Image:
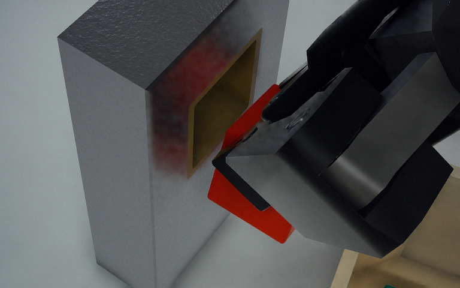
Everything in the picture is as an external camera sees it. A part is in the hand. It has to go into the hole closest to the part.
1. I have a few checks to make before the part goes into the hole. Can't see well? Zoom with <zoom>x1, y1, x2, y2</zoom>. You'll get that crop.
<zoom>120, 10, 380, 270</zoom>
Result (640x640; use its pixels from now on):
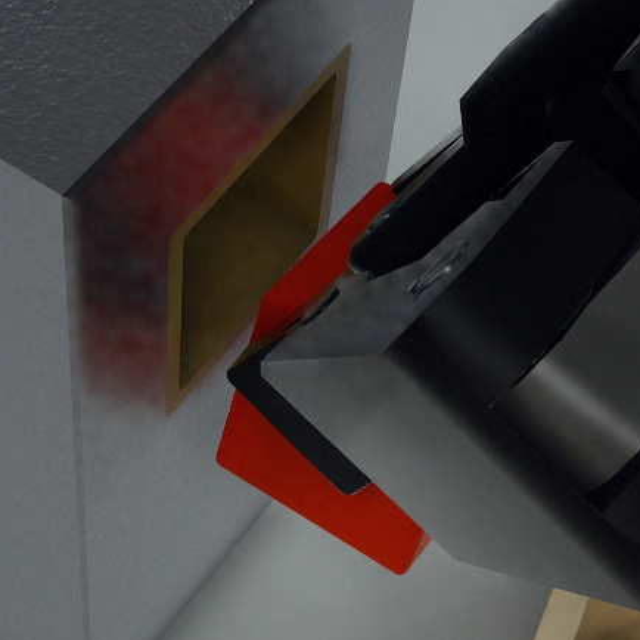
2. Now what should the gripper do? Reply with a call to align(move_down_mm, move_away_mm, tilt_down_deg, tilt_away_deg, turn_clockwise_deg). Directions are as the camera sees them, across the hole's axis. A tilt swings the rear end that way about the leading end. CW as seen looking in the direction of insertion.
align(-6.5, -15.3, 0, -2, -14)
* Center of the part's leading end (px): (295, 320)
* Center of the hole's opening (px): (256, 235)
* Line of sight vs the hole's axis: 71°
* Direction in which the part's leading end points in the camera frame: [-0.83, -0.50, 0.25]
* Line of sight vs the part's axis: 76°
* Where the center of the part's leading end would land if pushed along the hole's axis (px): (262, 300)
